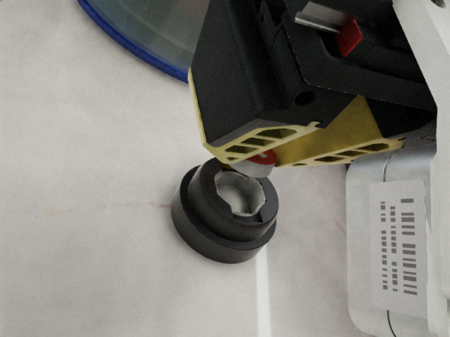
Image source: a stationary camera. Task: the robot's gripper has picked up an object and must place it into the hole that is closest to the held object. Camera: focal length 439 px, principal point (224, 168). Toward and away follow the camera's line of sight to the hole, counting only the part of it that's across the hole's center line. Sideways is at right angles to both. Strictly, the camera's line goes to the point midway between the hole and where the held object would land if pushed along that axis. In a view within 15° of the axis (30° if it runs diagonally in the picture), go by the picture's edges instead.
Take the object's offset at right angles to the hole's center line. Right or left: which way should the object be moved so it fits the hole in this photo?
right
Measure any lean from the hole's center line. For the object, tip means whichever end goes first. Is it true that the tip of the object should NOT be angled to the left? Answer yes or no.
no
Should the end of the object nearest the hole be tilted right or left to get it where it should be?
left
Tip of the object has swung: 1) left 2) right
2
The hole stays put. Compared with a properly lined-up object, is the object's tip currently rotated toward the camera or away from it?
The tip is rotated 12° toward the camera.
